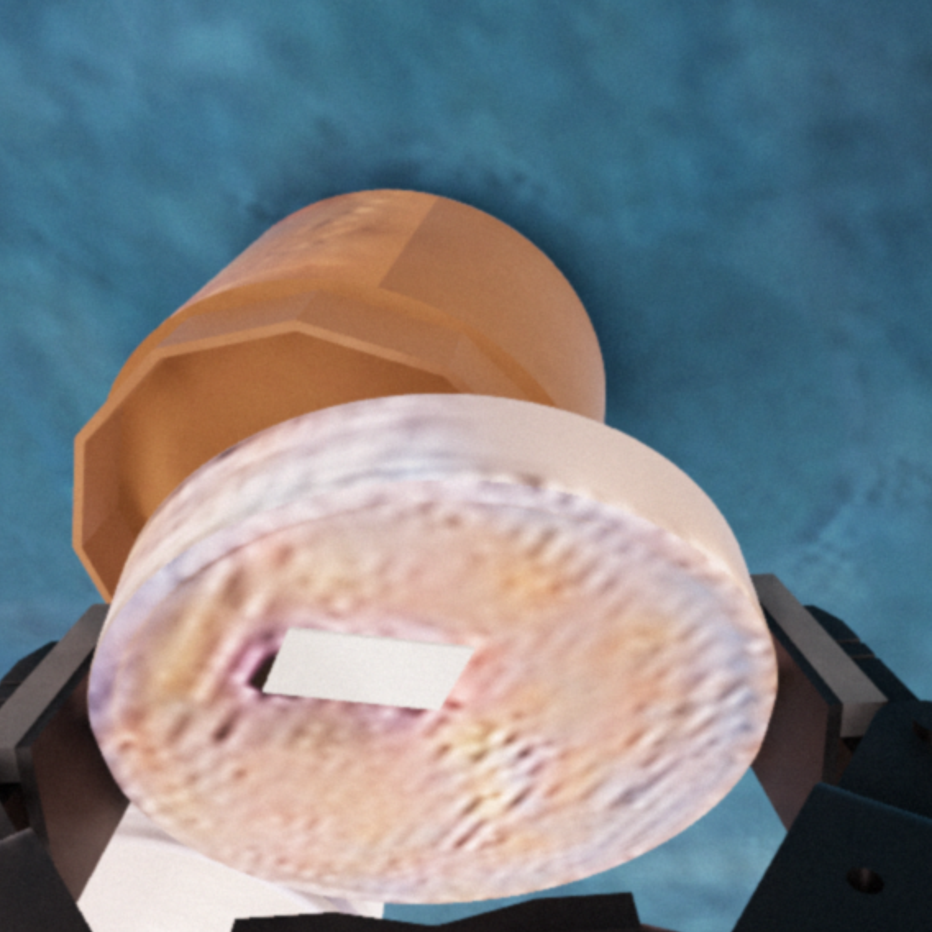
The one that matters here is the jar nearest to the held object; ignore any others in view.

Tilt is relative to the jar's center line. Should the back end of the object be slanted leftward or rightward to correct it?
It should be slanted leftward.
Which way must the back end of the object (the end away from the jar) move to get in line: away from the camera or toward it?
Toward it
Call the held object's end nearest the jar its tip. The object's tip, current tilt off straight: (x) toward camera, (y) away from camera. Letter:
x
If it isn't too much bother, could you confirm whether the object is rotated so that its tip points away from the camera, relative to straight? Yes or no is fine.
No
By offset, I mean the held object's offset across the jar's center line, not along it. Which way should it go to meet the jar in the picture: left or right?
Left
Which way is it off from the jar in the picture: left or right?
Right
